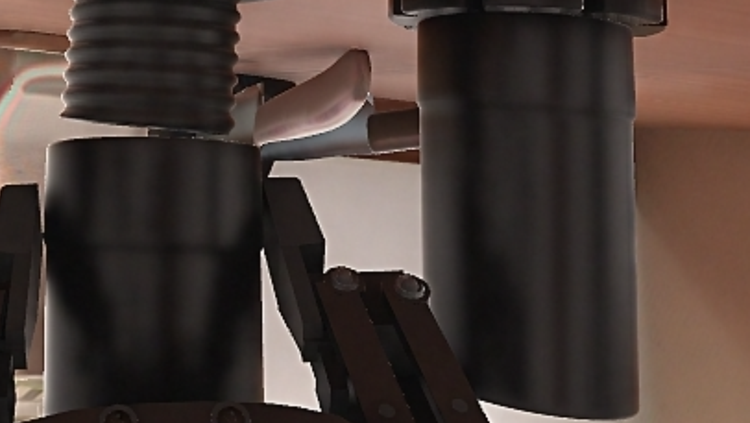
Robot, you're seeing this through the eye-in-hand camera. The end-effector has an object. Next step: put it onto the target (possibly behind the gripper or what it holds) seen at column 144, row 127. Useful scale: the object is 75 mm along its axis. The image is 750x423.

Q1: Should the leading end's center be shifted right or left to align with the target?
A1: Left
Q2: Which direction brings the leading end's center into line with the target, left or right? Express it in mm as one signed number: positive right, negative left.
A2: -2.0
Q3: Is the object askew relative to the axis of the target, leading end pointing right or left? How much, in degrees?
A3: Left, 4.4°
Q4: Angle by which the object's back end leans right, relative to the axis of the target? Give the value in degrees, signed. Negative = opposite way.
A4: 4.4
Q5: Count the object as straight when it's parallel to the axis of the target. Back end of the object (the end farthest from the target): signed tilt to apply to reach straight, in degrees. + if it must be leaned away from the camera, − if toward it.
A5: 5.9°
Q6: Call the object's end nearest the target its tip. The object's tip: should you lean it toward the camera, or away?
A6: toward
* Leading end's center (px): (152, 147)
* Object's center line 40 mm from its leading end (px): (153, 364)
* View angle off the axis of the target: 89.3°
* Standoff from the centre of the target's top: 3.8 mm
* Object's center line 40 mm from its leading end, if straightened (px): (136, 359)
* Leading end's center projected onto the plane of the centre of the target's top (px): (154, 128)
